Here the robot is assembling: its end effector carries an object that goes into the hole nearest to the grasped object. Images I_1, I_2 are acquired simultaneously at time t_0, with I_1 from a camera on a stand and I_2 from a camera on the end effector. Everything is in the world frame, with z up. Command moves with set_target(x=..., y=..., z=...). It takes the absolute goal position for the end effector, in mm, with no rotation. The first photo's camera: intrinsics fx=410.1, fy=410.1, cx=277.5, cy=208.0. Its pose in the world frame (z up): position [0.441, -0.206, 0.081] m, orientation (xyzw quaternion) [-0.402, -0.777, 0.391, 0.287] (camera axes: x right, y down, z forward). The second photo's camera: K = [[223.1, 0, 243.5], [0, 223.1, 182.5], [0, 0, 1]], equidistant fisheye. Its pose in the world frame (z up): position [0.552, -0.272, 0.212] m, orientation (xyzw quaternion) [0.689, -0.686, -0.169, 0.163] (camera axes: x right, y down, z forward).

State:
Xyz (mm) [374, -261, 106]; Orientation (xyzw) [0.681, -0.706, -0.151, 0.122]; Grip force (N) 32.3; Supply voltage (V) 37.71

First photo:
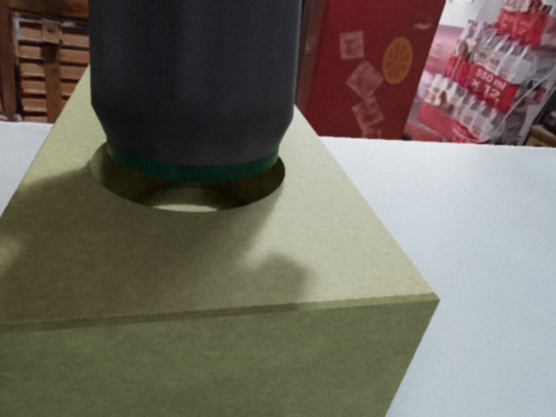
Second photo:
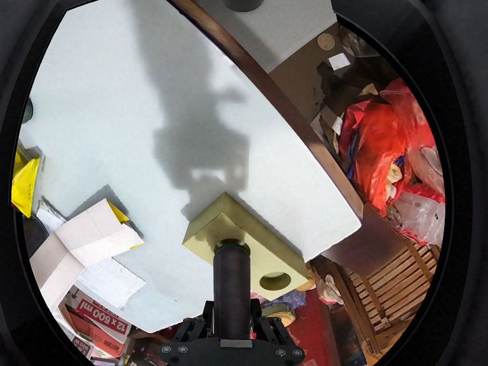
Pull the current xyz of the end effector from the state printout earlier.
[374, -261, 106]
